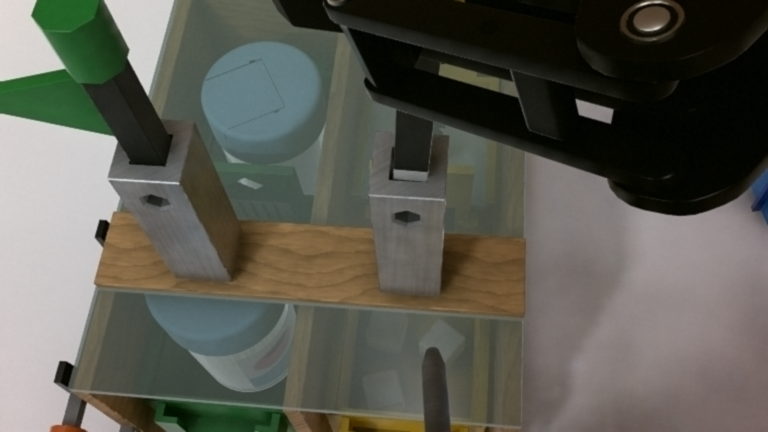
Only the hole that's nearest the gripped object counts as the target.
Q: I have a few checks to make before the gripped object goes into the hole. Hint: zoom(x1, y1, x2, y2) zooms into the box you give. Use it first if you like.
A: zoom(270, 112, 590, 432)
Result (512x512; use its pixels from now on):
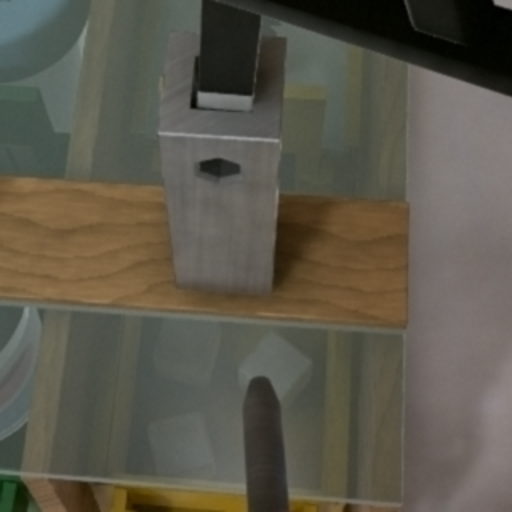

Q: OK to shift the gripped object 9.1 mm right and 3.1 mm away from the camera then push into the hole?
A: No. That move goes the wrong way. Swing the gripped object's back end 6.0° left and 18.3° away from the camera, pivoting on its leading end. Shift the gripped object 9.1 mm left and 3.1 mm away from the camera. Then slide it straight in.

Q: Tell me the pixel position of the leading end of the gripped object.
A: [259, 381]

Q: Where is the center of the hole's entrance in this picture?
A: [219, 170]

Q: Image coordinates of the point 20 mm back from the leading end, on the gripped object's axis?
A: [267, 496]

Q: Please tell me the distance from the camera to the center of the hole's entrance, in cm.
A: 21.9 cm

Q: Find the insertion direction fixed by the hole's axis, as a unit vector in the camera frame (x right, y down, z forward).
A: [0.09, -0.89, 0.45]

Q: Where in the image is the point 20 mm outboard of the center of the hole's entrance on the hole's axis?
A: [209, 280]

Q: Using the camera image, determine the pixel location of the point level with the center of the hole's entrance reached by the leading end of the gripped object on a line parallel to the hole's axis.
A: [274, 166]
